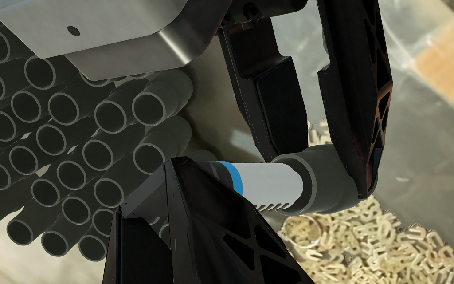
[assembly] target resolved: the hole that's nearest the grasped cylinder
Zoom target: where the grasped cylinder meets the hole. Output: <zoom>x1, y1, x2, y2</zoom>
<zoom>170, 100, 340, 270</zoom>
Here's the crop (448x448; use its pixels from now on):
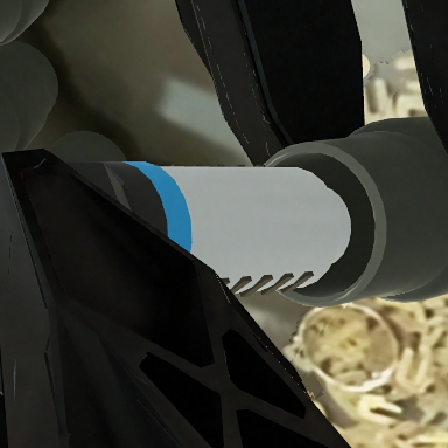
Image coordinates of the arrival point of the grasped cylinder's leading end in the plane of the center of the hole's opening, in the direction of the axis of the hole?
(327, 224)
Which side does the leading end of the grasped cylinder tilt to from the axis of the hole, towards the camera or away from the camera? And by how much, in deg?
7° towards
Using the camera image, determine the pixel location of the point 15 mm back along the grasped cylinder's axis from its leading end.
(237, 229)
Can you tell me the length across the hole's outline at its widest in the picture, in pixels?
146
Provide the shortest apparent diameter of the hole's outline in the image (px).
124
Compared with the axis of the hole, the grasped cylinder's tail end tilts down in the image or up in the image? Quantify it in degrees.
5° up
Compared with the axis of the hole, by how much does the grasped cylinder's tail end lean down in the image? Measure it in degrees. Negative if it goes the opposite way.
-5
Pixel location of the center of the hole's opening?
(309, 225)
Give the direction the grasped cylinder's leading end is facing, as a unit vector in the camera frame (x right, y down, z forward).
[0.72, 0.03, 0.69]
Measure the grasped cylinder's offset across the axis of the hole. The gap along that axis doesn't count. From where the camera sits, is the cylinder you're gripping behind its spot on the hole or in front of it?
In front
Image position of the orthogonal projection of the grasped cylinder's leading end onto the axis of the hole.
(300, 226)
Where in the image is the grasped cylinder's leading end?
(319, 226)
